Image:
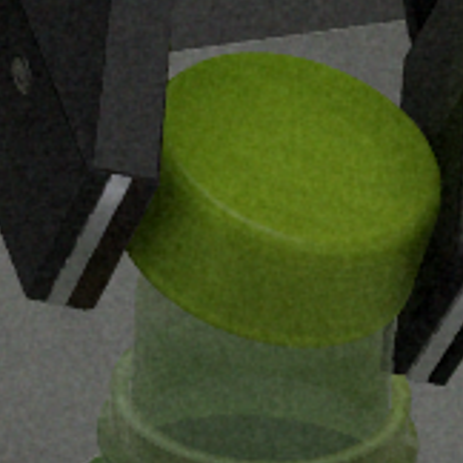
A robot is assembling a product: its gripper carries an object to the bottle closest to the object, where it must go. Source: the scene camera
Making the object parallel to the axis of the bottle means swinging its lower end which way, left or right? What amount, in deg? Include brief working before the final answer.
Lower end at (264, 240)
10 mm back along its center line: (292, 163)
If it were straight, that would be at (270, 150)
The difference has a component of 23.1 px right
At about 10.44 px/mm, that's 23.1 / 10.44 = 2.2 mm
Its rear end leans asin(2.2 / 10) = 13° that way, so its lower end points left
=> Right, 13°
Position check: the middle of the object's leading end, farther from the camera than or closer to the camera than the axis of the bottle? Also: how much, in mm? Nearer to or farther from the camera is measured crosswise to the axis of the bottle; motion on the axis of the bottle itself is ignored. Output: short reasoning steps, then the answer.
Lower end at (264, 240), bottle at (266, 297)
Gap along the axis ≈ 6.5 mm
Pushed straight on, it lands at (261, 297)
Its miss has a component of 0.1 px farther from the camera
Scale that way ≈ 5.3 px/mm
Offset = 0.1 / 5.3 = 0.0 mm
=> 0.0 mm
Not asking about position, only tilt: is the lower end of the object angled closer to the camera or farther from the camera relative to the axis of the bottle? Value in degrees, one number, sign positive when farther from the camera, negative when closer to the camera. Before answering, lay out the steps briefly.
If it were straight, the object would be seen about 60° from end-on
It's seen about 51° from end-on
Its rear end leans 60 - 51 = 9° closer to the camera, so its lower end points farther from the camera
=> 9
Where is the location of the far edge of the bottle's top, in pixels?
(270, 230)
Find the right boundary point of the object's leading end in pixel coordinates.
(413, 276)
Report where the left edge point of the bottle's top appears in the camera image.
(133, 289)
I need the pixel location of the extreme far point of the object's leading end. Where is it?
(276, 143)
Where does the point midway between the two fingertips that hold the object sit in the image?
(271, 275)
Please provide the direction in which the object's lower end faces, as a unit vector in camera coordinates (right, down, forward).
[-0.26, 0.75, 0.61]
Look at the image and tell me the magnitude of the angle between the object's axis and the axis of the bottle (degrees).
16°
